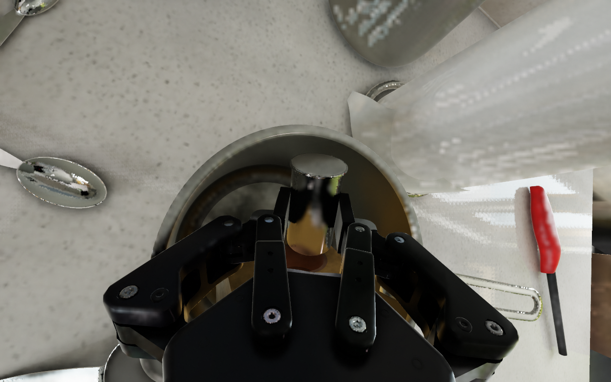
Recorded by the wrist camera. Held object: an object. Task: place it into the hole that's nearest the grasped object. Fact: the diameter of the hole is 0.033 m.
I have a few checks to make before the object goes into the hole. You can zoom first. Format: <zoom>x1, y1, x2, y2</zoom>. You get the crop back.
<zoom>230, 100, 410, 280</zoom>
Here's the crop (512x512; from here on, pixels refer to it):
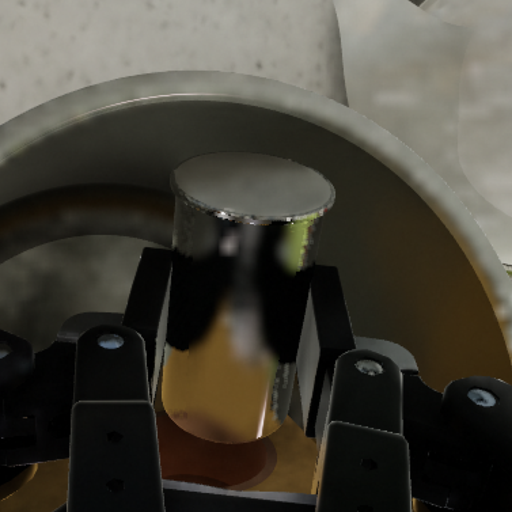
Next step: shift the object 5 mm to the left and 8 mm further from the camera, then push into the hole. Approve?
No. That move goes the wrong way. Swing the object's rear end 12 degrees further from the camera, pivoting on its leading end. Move the object 5 mm to the left and 8 mm nearer to the camera. Then push it straight in.
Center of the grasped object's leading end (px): [224, 400]
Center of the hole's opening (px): [200, 447]
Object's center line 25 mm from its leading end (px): [235, 318]
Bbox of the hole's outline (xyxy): [132, 412, 267, 488]
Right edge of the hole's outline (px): [267, 455]
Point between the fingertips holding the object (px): [236, 292]
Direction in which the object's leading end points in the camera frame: [-0.09, 0.87, 0.49]
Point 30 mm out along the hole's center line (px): [213, 334]
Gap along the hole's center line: 9 mm
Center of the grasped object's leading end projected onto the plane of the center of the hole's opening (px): [221, 431]
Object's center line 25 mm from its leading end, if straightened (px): [236, 308]
